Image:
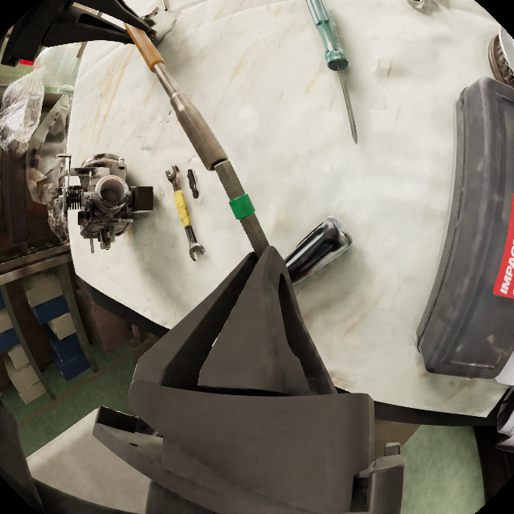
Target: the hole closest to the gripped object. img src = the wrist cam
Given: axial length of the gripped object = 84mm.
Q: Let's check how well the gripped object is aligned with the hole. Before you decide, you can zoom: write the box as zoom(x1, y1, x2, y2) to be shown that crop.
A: zoom(170, 130, 270, 230)
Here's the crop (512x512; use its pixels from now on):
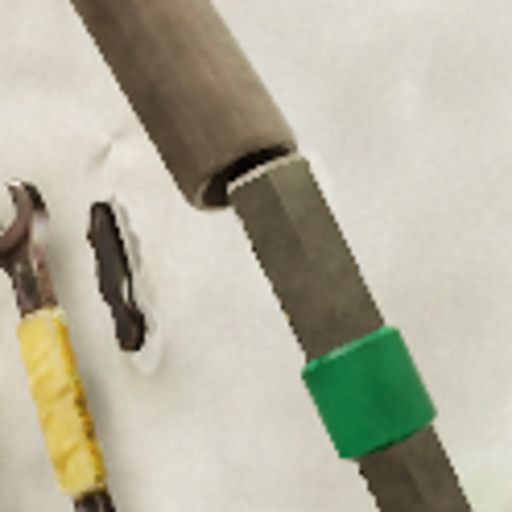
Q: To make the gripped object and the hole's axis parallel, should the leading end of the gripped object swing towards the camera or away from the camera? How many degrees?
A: away, 14 degrees
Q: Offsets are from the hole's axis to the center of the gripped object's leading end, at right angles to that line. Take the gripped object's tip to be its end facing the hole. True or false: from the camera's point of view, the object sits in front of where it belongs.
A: True
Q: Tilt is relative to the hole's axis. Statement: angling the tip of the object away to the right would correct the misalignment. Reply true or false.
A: false
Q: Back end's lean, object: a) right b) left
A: b
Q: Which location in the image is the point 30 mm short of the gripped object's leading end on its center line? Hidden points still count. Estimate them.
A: (398, 454)
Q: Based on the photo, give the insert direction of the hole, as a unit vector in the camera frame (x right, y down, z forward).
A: [-0.50, -0.86, -0.03]
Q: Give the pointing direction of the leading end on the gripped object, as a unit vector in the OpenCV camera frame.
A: [-0.42, -0.87, -0.27]
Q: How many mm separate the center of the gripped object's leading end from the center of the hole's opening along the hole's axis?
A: 1.2 mm
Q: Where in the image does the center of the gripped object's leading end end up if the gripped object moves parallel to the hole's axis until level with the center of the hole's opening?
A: (256, 161)
